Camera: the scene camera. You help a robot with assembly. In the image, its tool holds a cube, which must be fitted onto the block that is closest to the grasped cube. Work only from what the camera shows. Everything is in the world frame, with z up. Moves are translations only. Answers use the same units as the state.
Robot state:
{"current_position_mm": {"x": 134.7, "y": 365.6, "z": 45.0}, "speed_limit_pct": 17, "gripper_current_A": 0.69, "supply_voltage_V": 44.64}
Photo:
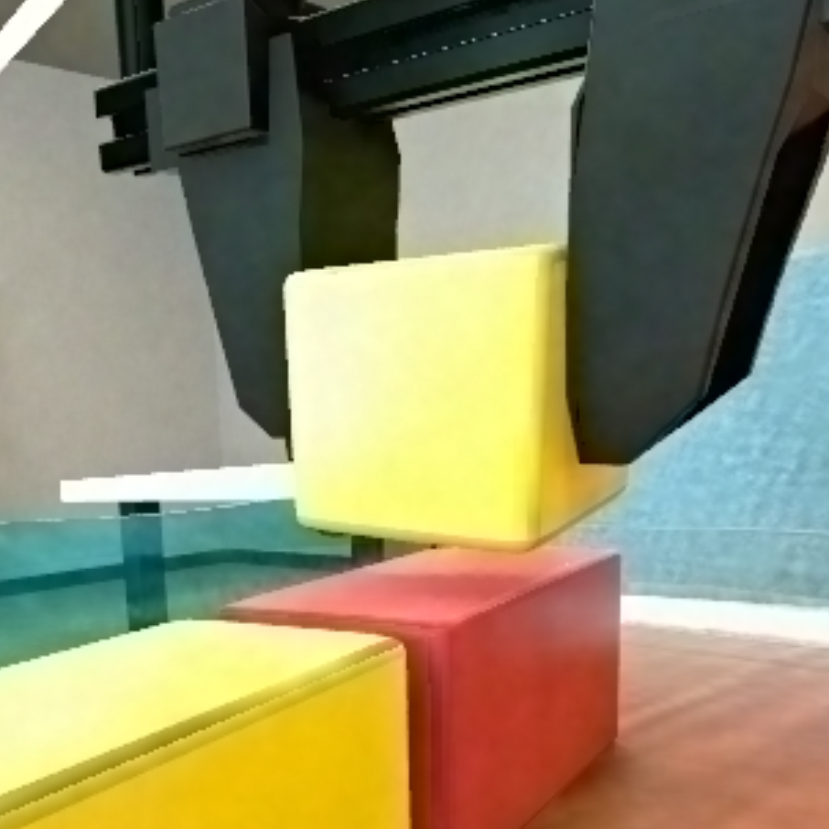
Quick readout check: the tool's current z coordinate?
45.0 mm
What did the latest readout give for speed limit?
17%
